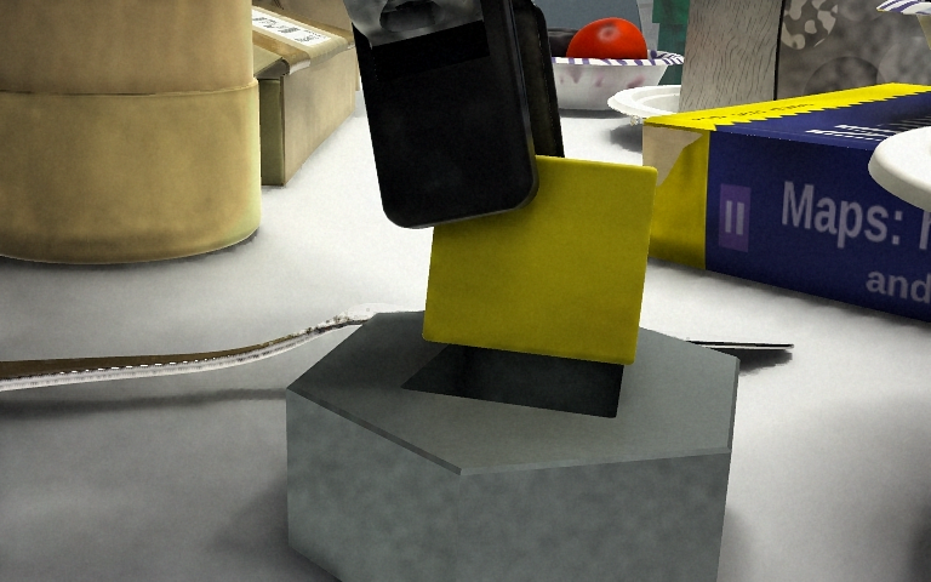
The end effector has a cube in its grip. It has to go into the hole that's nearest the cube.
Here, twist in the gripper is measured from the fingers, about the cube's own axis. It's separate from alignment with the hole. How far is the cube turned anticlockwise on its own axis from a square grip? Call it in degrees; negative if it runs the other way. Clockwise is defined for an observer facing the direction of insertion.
8
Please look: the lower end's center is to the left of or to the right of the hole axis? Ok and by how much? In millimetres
0.6 mm right
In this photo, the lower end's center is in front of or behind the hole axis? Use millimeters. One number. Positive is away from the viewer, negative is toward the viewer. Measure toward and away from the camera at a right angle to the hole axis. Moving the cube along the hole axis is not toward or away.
2.9
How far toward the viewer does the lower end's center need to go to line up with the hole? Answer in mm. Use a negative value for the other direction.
2.9
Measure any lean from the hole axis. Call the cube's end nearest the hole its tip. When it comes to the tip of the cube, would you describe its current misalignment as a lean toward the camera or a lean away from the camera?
Toward
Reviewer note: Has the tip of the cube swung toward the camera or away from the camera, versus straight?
The tip has swung 12° toward the camera.
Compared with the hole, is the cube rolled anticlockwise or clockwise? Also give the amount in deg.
9 deg anticlockwise
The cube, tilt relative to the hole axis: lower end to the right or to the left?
left
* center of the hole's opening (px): (525, 369)
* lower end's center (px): (530, 341)
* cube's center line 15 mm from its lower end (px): (541, 247)
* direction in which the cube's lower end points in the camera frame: [-0.11, 0.99, 0.09]
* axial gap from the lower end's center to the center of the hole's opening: 3.7 mm
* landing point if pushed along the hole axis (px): (529, 363)
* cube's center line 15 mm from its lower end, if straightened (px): (535, 250)
